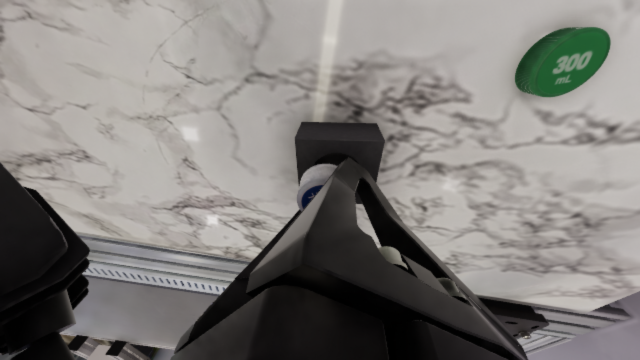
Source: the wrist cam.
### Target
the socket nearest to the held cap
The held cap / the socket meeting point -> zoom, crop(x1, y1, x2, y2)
crop(290, 110, 410, 230)
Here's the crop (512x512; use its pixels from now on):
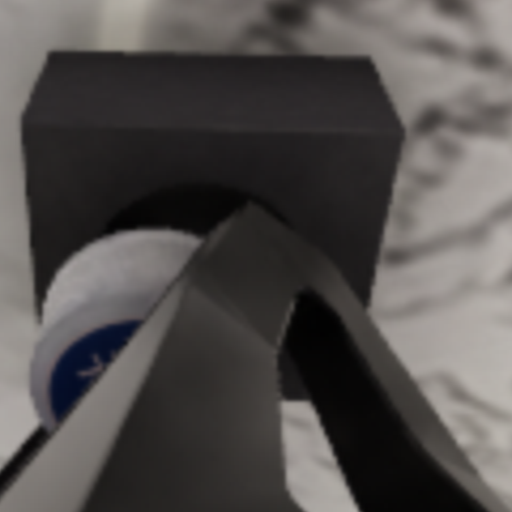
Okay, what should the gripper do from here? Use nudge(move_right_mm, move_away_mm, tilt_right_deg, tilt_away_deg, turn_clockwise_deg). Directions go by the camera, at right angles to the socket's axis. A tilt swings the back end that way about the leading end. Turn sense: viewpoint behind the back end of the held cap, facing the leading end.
nudge(5.8, 0.0, 1, 0, 0)
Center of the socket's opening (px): (198, 280)
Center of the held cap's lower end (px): (155, 324)
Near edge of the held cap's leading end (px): (157, 228)
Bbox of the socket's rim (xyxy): [90, 183, 307, 362]
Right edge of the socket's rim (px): (307, 283)
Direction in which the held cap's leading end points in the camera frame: [0.08, -0.58, 0.81]
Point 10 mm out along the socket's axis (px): (197, 321)
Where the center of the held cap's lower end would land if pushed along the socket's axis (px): (158, 278)
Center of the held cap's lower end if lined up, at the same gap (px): (197, 326)
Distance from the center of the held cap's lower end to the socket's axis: 5.8 mm
